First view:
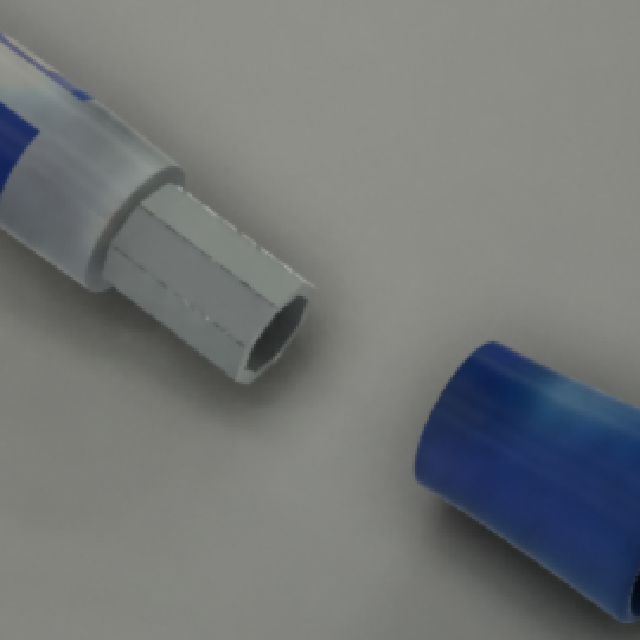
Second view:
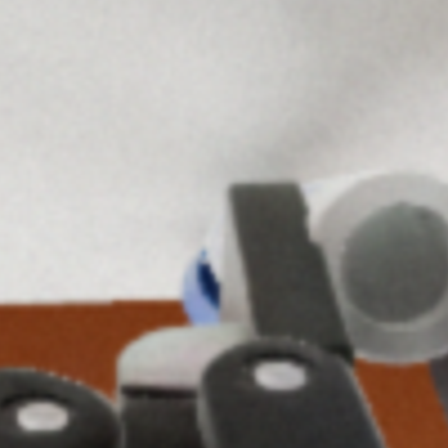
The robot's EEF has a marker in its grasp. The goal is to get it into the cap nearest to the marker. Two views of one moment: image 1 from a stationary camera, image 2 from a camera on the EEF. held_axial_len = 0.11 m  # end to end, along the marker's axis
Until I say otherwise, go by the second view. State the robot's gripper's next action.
Tilt the marker's back end 2.7 deg left and 10.1 deg up in the image, pivoting on its leading end. Move the marker 1.5 mm right and 1.4 mm down in the image. Then guide it straight in.

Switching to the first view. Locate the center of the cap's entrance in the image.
[460, 413]

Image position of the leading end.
[276, 334]

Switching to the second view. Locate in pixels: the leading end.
[245, 245]

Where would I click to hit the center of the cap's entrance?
[244, 272]

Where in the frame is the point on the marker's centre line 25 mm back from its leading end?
[268, 248]

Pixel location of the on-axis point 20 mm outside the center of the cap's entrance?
[254, 254]

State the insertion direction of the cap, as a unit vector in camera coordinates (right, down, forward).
[0.01, 0.14, 0.99]

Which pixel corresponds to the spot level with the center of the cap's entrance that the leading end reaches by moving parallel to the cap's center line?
[234, 264]

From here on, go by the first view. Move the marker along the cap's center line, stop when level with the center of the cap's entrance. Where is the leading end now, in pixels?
[451, 432]

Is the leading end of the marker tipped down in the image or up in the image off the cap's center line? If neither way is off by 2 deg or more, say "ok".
Down
